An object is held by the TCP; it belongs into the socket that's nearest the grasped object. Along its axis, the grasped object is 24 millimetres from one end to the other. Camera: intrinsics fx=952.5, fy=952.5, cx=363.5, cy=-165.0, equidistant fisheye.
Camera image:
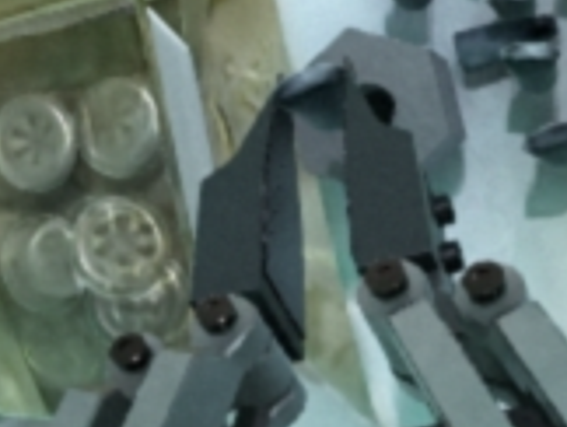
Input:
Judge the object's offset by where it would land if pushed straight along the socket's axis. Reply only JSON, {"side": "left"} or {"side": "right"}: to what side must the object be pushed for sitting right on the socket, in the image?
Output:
{"side": "right"}
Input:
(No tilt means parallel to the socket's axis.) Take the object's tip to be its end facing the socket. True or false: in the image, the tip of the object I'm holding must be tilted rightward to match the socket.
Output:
True
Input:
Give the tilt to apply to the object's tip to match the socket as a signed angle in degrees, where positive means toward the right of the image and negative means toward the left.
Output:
+5°
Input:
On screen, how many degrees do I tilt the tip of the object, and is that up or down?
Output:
6°, up
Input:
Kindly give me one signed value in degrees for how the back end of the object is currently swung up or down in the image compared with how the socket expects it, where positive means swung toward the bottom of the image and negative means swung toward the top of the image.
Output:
-6°
